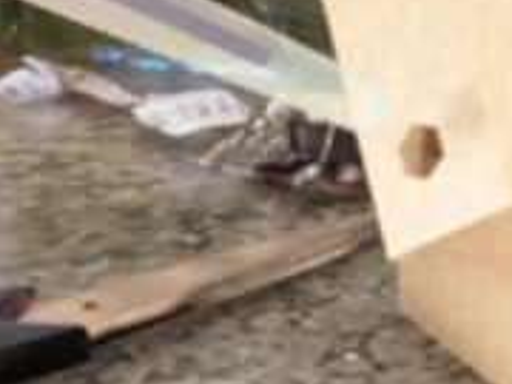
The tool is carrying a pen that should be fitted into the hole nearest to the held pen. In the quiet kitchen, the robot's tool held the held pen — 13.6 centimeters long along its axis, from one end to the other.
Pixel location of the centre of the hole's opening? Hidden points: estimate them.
[420, 151]
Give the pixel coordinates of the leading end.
[370, 109]
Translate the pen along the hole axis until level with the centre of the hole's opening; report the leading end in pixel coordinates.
[424, 126]
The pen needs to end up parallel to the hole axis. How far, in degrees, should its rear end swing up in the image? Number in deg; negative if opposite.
-4.5
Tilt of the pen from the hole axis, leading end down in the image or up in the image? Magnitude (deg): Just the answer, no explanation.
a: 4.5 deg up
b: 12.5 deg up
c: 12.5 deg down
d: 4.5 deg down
d
